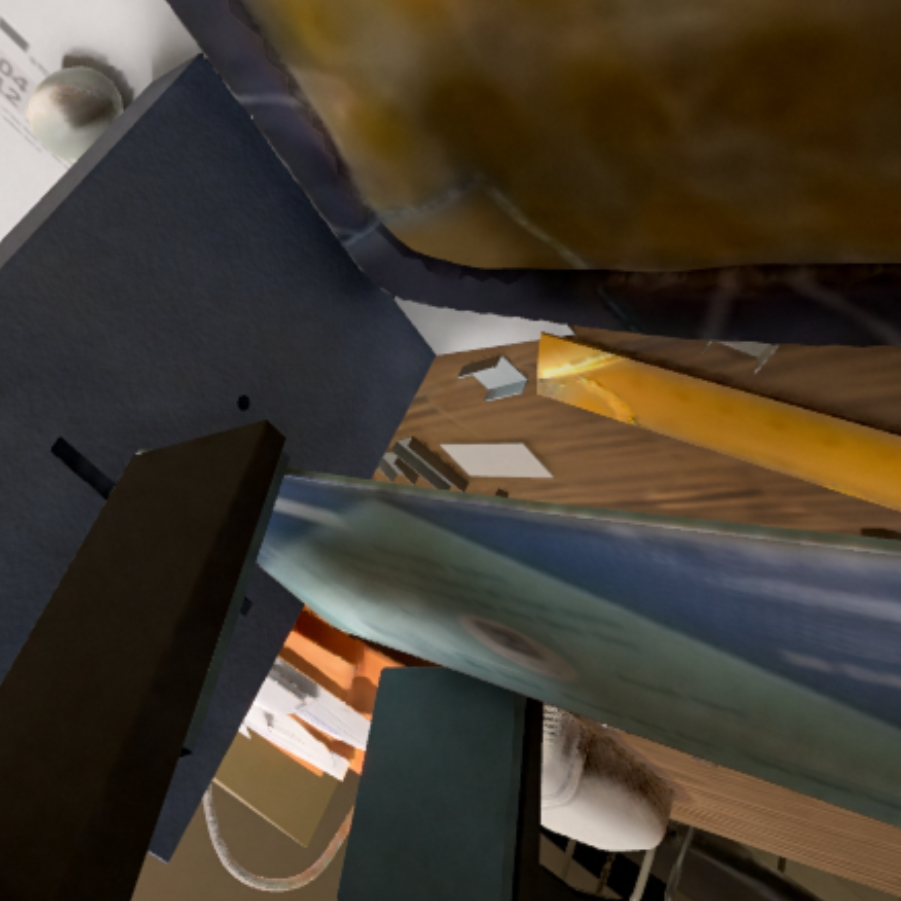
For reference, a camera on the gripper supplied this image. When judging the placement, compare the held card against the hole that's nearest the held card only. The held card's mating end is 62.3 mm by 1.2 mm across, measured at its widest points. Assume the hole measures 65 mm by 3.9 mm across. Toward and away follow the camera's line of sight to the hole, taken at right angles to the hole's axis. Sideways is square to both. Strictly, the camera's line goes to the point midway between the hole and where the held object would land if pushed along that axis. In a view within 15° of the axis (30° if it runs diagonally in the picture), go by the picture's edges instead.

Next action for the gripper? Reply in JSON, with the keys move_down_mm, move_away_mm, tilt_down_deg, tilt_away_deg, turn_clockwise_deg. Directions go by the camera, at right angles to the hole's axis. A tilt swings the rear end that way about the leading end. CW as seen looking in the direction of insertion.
{"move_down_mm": 2.2, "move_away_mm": -2.3, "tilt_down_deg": 0, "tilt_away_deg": 1, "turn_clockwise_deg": 1}
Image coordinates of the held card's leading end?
[237, 544]
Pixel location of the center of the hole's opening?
[158, 533]
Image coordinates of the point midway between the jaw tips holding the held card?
[345, 579]
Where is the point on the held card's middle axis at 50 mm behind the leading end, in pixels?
[433, 597]
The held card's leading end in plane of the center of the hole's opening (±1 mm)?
No
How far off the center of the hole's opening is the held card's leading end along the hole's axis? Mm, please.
25.9 mm
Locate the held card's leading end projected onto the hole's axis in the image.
[226, 553]
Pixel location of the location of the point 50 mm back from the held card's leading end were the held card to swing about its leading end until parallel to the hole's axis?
[437, 599]
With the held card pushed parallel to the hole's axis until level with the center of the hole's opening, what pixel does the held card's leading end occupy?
[169, 525]
